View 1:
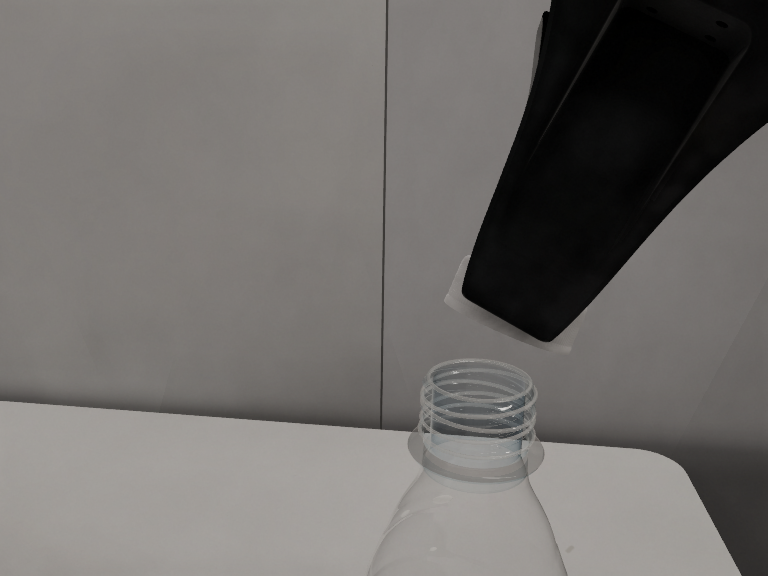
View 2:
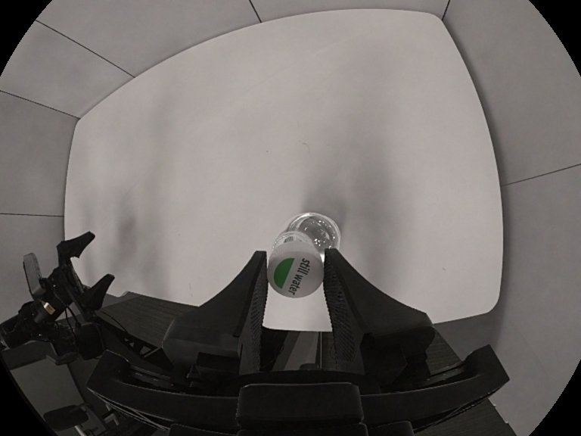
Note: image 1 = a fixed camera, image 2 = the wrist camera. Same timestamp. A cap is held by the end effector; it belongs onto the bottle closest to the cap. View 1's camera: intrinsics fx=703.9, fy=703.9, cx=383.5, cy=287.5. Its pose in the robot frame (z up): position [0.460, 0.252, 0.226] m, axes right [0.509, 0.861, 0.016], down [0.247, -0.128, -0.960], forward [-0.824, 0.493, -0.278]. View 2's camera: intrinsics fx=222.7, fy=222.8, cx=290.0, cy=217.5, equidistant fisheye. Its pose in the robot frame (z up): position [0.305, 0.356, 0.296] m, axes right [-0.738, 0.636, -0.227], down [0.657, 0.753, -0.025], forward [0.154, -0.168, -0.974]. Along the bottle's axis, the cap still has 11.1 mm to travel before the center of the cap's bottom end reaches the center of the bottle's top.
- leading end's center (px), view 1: (505, 326)
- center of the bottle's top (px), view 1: (479, 377)
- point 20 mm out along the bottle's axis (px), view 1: (483, 295)
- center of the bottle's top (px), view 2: (290, 253)
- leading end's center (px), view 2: (295, 265)
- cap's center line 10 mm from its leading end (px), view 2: (295, 274)
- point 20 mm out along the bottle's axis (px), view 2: (281, 258)
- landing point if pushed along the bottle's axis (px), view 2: (299, 262)
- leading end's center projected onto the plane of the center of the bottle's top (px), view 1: (502, 370)
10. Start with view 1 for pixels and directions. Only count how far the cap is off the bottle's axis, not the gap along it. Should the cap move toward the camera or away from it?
toward
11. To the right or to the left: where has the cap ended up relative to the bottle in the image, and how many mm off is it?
To the right, 5.4 mm
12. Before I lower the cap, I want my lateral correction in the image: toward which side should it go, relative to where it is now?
The left.
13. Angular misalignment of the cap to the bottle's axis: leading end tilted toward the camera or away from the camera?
toward
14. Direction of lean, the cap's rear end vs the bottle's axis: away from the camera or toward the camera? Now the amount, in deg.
away, 12 degrees
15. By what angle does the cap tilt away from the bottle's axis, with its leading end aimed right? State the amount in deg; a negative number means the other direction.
-19
